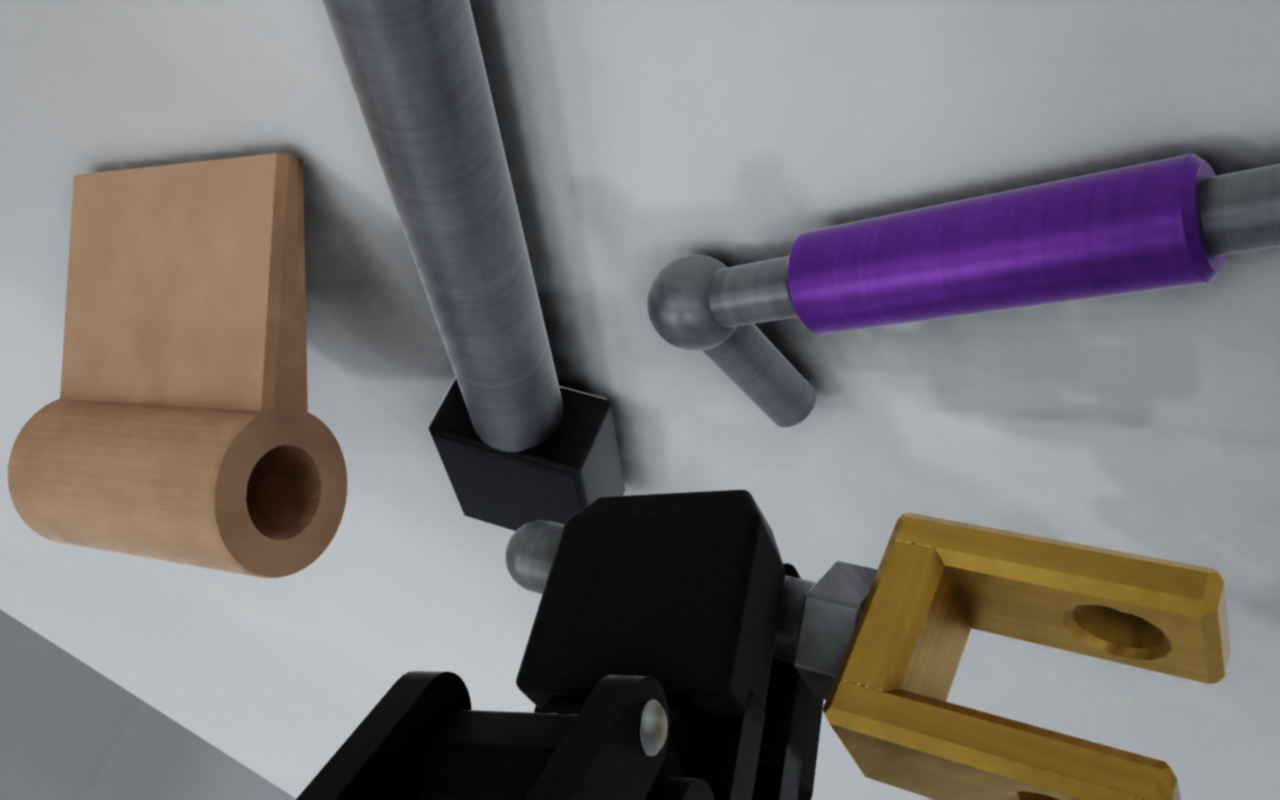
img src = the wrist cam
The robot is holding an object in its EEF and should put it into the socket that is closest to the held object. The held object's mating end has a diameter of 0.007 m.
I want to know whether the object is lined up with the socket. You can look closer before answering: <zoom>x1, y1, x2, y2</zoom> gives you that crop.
<zoom>120, 250, 620, 750</zoom>
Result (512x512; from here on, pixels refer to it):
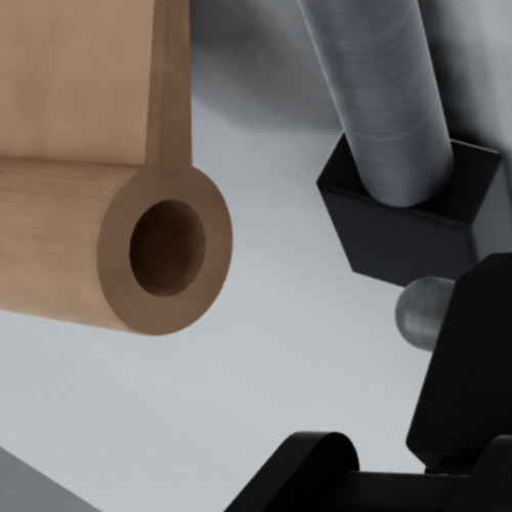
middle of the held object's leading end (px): (403, 306)
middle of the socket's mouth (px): (168, 248)
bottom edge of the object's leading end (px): (397, 336)
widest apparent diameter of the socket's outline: 98 px
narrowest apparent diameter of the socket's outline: 75 px
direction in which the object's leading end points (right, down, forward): [-0.82, -0.12, 0.57]
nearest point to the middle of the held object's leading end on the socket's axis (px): (409, 275)
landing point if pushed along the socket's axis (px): (162, 275)
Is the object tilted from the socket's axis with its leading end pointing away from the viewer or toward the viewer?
away
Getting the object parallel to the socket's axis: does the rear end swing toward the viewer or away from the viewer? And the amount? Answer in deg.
away, 2°
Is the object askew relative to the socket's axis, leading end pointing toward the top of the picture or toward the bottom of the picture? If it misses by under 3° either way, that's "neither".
up
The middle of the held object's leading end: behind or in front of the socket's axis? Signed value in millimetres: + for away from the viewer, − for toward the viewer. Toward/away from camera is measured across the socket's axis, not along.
0
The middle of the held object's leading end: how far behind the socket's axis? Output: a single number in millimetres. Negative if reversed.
0
